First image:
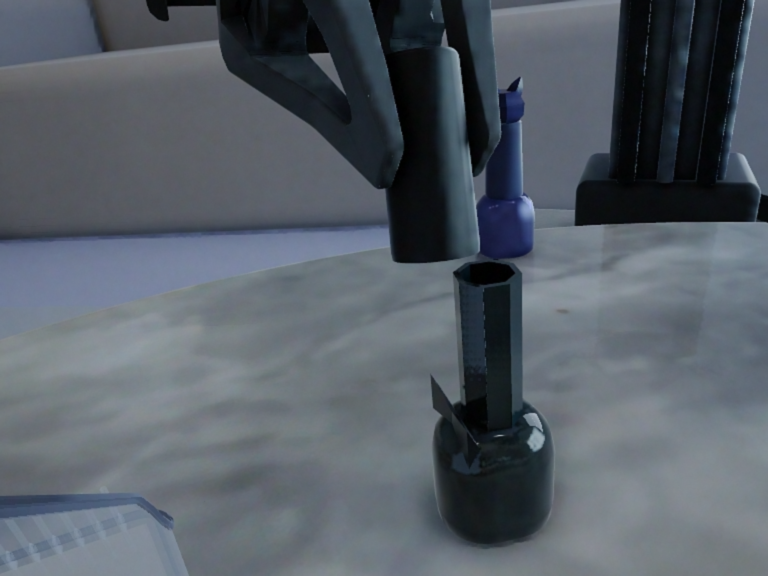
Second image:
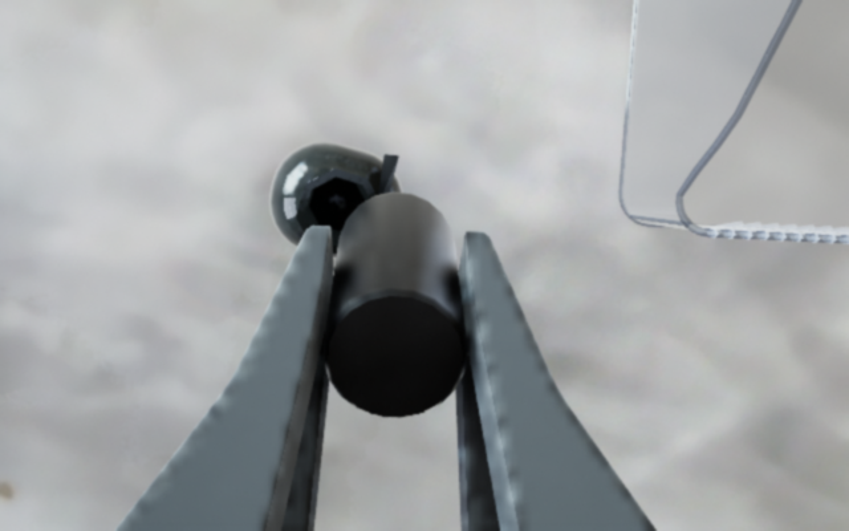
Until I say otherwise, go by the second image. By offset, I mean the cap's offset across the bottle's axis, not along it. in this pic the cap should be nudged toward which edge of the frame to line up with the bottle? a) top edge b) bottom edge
a

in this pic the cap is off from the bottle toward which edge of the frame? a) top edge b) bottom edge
b

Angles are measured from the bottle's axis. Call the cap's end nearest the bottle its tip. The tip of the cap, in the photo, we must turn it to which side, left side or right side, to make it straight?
left

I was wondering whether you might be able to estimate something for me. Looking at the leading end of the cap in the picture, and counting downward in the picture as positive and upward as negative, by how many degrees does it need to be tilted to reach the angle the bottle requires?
+14°

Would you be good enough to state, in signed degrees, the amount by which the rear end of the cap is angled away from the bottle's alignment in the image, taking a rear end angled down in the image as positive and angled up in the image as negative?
+14°

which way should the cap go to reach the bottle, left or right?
left

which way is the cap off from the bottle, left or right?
right
